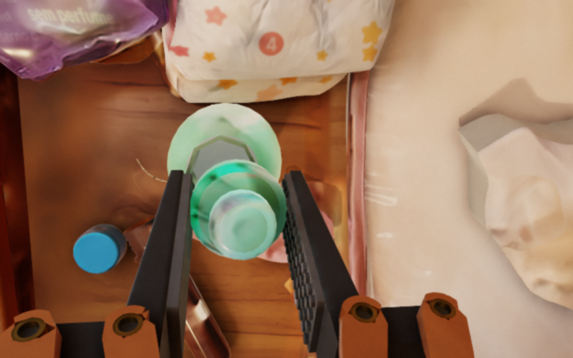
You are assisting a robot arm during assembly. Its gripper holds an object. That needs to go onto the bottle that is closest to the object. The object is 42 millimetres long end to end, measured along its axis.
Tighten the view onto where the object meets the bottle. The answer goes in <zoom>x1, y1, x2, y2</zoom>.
<zoom>80, 100, 300, 320</zoom>
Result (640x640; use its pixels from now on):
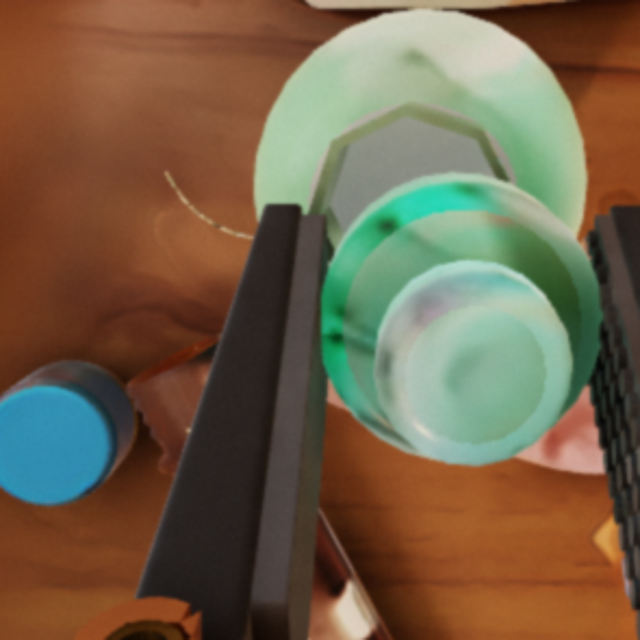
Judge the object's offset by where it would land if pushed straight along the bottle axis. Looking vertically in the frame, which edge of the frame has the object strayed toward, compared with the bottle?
The bottom edge
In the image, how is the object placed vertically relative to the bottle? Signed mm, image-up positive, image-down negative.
-11.2 mm
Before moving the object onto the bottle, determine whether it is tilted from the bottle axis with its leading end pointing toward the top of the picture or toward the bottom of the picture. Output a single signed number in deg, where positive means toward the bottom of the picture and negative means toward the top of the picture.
1
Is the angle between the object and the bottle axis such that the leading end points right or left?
left
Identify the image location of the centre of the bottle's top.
(413, 210)
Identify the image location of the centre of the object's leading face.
(457, 301)
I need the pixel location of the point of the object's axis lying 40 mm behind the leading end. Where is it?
(475, 370)
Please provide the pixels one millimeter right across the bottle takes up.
7.6
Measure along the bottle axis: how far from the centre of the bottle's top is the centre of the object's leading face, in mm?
Unclear from nearly end-on: probably 0 to 18 mm. A look from the side would settle it.
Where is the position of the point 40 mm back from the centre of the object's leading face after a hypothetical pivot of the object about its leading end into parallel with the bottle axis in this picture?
(452, 377)
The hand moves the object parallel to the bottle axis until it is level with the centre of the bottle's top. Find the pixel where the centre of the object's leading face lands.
(457, 292)
